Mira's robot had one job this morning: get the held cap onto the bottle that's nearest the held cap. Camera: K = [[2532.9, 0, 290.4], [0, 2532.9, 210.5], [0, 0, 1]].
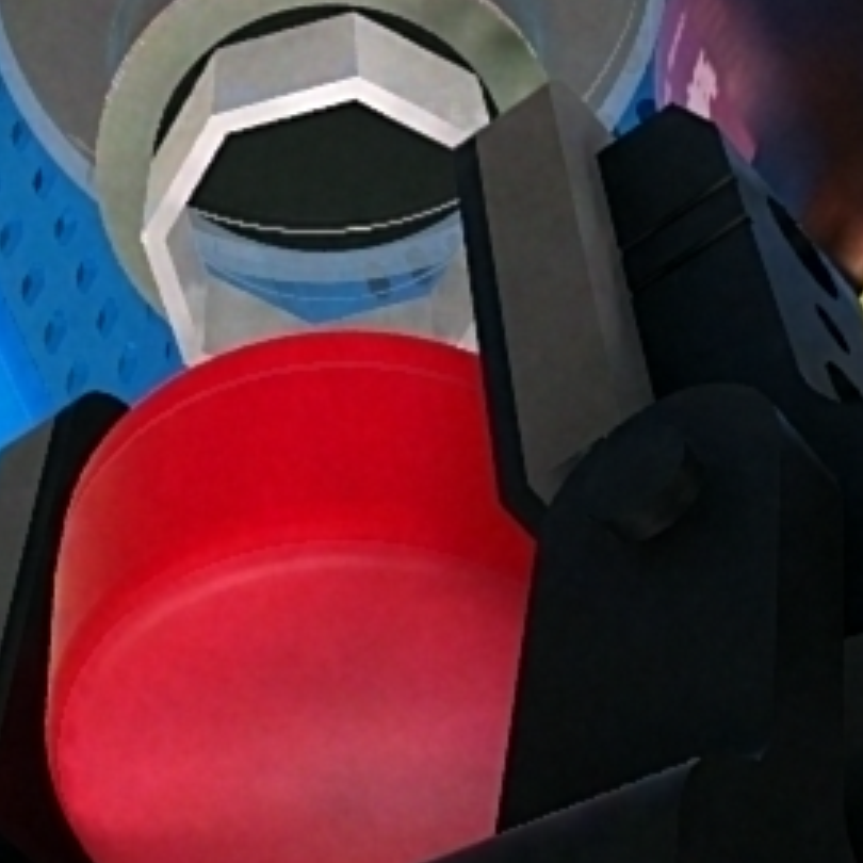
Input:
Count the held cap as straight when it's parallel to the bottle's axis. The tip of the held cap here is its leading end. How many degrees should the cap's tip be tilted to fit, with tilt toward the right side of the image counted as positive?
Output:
-2.2°
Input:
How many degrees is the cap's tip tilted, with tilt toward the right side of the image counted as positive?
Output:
2.2°
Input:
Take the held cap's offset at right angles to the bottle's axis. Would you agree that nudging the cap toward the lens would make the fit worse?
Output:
No
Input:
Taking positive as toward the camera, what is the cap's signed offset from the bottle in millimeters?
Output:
-1.5 mm
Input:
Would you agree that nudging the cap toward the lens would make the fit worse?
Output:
No
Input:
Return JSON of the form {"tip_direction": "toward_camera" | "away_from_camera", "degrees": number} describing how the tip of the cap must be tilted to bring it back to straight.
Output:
{"tip_direction": "away_from_camera", "degrees": 6.4}
